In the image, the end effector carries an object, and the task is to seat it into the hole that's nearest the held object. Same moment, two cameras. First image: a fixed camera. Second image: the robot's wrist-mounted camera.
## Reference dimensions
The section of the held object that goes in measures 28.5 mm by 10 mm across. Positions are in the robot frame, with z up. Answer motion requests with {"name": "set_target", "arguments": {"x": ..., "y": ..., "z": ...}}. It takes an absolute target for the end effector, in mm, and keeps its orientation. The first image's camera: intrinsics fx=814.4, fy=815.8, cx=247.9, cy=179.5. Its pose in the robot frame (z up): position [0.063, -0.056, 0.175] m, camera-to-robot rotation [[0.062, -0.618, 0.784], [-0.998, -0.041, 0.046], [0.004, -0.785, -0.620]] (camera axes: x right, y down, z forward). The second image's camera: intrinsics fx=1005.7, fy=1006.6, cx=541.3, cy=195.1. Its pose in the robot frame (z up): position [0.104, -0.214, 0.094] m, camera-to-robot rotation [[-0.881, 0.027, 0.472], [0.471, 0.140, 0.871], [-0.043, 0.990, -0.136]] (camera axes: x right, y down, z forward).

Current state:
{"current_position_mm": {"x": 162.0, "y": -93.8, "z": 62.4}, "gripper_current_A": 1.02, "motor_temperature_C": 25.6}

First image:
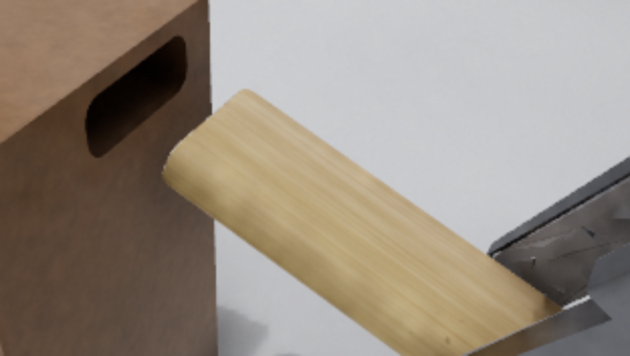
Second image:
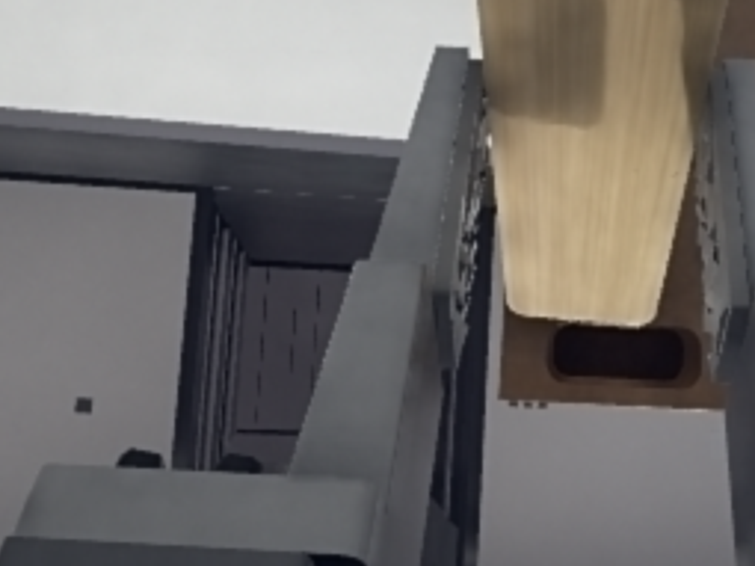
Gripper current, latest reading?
1.02 A

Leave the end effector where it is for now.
{"name": "set_target", "arguments": {"x": 162.0, "y": -93.8, "z": 62.4}}

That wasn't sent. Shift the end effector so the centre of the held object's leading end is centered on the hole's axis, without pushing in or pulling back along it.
{"name": "set_target", "arguments": {"x": 154.2, "y": -90.1, "z": 72.8}}
